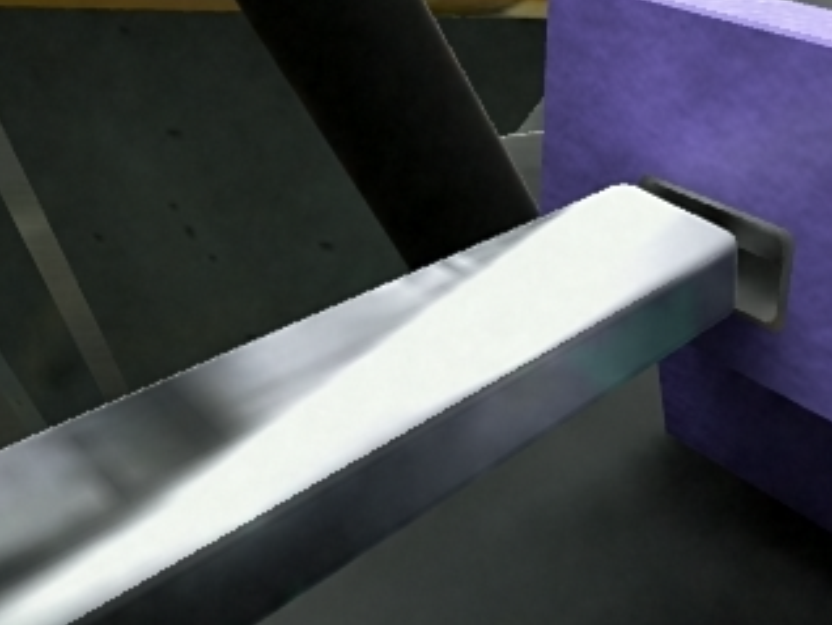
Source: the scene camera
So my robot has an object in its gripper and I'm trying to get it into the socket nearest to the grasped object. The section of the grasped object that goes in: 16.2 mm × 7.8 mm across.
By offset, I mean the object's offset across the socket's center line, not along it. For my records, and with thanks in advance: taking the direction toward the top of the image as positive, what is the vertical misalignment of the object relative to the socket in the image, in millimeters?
+1.7 mm

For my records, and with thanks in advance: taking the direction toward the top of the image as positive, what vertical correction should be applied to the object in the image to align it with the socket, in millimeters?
-1.7 mm

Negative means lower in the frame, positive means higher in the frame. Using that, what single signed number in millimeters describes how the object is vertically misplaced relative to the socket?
+1.7 mm

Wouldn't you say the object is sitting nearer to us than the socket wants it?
No

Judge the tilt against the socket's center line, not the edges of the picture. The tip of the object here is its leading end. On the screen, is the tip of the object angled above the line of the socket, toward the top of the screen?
Yes

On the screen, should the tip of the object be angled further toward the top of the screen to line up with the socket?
No

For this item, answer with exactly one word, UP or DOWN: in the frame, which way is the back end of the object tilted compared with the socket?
DOWN

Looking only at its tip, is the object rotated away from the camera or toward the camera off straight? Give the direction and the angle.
Toward the camera, 3.8°
